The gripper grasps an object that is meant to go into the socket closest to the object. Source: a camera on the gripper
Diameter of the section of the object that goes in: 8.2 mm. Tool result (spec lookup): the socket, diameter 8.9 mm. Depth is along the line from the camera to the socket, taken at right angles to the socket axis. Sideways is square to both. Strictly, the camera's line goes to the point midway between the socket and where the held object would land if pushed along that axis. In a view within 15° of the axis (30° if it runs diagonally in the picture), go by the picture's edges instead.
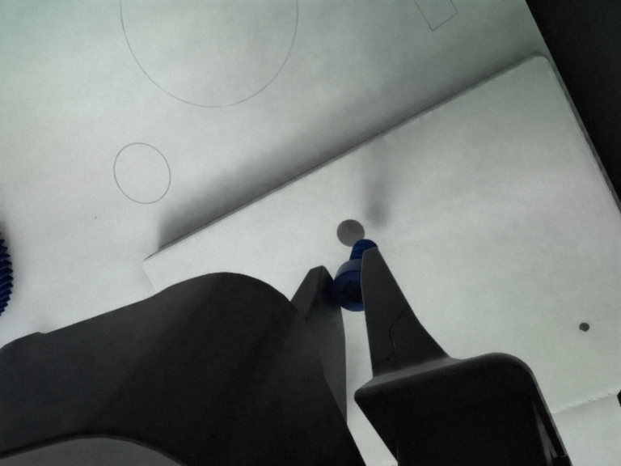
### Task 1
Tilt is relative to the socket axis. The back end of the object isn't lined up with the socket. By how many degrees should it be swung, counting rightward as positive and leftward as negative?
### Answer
-5°
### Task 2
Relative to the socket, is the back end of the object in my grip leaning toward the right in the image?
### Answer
Yes
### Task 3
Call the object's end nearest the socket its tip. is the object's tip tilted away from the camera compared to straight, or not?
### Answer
no
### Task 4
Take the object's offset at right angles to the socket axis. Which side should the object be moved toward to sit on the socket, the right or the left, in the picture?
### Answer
left
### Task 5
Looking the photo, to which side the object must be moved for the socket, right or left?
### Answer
Left
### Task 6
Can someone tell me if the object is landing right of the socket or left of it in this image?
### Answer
It's landing right of it.
